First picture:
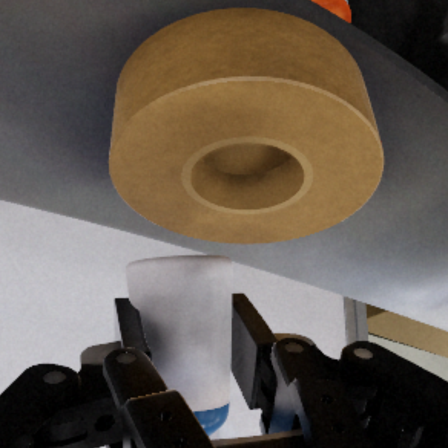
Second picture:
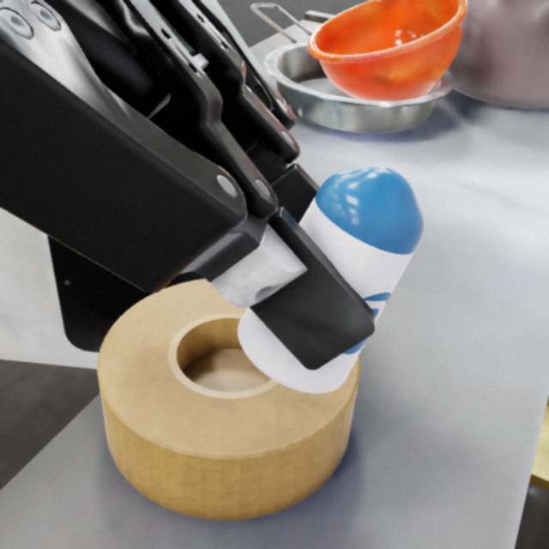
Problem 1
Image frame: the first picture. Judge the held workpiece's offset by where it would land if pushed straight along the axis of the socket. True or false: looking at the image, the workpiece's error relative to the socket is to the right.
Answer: False
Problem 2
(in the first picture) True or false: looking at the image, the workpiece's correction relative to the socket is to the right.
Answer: True
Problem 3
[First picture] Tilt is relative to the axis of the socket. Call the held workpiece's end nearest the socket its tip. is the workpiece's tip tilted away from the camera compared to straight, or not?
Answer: no
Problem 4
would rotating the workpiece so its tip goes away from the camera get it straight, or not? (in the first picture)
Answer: yes
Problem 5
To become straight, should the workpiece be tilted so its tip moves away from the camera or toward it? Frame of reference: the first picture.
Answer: It should be tilted so its tip moves away from the camera.
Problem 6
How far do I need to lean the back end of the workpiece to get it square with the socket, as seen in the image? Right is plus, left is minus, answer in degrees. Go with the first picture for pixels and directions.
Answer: -4.8°
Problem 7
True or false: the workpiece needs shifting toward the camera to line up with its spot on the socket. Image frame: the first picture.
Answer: True
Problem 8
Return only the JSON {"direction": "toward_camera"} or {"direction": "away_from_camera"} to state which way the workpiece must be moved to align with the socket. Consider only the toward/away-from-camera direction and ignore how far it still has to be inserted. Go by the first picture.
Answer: {"direction": "toward_camera"}
